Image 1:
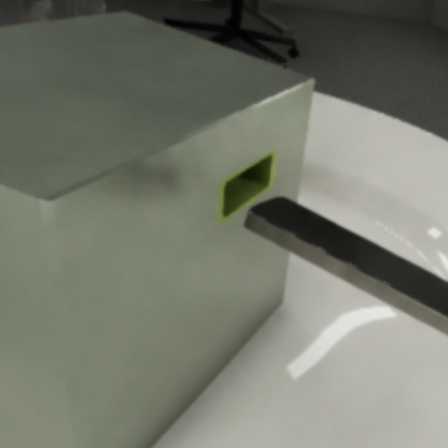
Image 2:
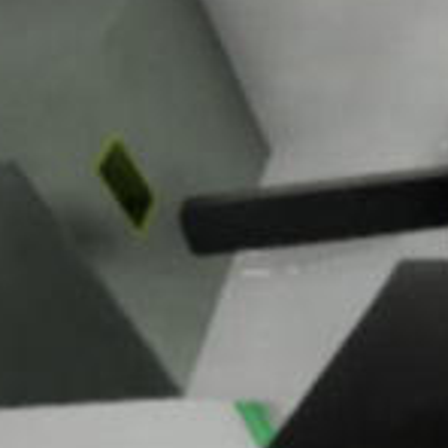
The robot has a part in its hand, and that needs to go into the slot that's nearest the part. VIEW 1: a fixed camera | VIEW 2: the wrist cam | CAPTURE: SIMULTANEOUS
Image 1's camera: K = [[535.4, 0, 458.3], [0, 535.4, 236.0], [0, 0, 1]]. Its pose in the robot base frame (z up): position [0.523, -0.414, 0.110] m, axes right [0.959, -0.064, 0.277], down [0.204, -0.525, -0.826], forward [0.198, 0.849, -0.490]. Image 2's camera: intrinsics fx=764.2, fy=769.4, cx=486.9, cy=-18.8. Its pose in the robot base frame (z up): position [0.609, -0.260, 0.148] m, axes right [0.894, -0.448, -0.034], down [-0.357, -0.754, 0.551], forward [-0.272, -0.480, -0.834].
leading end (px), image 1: (261, 209)
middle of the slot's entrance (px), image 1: (248, 184)
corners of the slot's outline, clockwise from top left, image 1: (224, 183), (272, 153), (269, 186), (222, 219)
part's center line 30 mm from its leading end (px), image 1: (419, 293)
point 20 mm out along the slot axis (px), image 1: (348, 221)
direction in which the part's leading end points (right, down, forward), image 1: [-0.89, -0.46, 0.06]
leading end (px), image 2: (186, 228)
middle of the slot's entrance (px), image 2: (127, 184)
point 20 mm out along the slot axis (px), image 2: (236, 173)
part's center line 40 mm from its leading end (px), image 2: (410, 200)
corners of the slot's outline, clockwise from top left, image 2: (117, 137), (154, 198), (138, 231), (97, 170)
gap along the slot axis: 7.9 mm
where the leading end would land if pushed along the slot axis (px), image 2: (145, 231)
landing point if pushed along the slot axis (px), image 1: (218, 193)

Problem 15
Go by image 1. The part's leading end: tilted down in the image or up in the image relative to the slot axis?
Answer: up

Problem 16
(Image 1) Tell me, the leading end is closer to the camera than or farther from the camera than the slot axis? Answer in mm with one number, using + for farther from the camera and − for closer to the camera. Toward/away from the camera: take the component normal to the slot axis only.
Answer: -9.3

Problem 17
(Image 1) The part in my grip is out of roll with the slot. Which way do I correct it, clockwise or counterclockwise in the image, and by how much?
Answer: Counterclockwise, by 10°.

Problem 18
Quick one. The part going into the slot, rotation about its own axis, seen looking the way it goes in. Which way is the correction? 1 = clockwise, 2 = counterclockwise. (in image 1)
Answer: 2
